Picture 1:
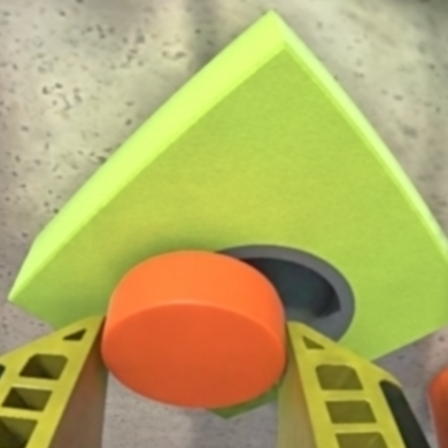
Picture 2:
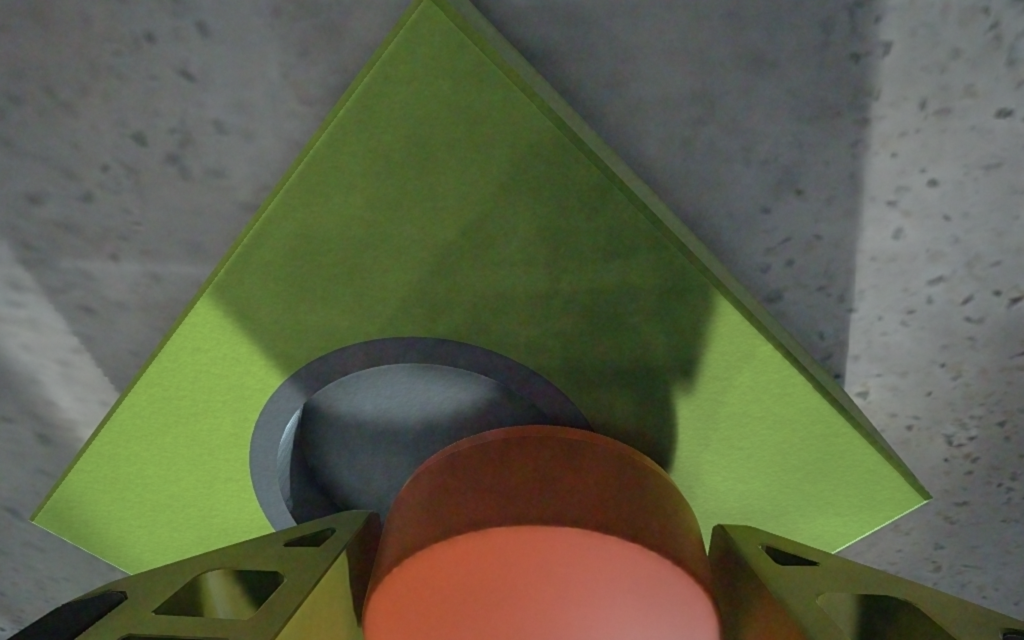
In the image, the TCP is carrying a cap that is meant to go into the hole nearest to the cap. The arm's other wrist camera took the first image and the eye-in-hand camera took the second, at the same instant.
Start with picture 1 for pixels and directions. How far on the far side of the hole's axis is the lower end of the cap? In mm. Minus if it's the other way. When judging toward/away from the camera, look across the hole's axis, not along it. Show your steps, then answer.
Picture 1: leading end at [196, 314], hole at [258, 317]
Picture 2: leading end at [540, 541], hole at [429, 492]
Let g be the gap along the axis, d the offset away from picture 1's camera, and s the offset to the right in picture 1
s ≈ -18.8 mm
In picture 1 it looks -1.4 mm out along the axis: 0.78 g + 0.63 d + 0.05 s = -1.4
In picture 2 it looks 4.1 mm out along the axis: 0.71 g - 0.67 d + 0.2 s = 4.1
Solving: g = 4.8 mm, d = -6.7 mm
=> -6.7

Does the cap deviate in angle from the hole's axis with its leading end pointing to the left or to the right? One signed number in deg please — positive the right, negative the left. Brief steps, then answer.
Leading end at [196, 314]
10 mm back along its center line: [194, 341]
If it were straight, that would be at [194, 341]
The difference has a component of 0.4 px to the right
At about 3.54 px/mm, that's 0.4 / 3.54 = 0.1 mm
Its tail end leans asin(0.1 / 10) = 1° that way, so its leading end points to the left
=> -1

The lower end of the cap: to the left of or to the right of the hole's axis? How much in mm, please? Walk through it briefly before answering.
Leading end at [196, 314], hole at [258, 317]
Gap along the axis ≈ 4.8 mm
Pushed straight in, it lands at [198, 302]
Its miss has a component of 61.0 px to the left
Scale that way ≈ 3.24 px/mm
Offset = 61.0 / 3.24 = 18.8 mm
=> left, 18.8 mm

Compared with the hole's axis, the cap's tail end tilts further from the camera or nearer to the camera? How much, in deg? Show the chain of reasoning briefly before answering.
If it were straight, the cap would be seen about 51° from end-on
It's seen about 49° from end-on
Its tail end leans 51 - 49 = 2° nearer to the camera, so its leading end points further from the camera
=> nearer, 2°

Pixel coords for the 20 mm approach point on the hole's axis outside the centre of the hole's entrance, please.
[259, 371]

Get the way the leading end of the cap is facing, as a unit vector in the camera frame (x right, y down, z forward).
[0.06, -0.72, 0.69]

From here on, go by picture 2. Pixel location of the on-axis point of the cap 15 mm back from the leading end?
[539, 626]

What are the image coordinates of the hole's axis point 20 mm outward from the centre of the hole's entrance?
[405, 596]

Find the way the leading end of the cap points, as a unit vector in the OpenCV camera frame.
[0.05, -0.49, 0.87]

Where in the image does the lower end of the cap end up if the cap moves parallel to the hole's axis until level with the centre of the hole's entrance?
[540, 519]
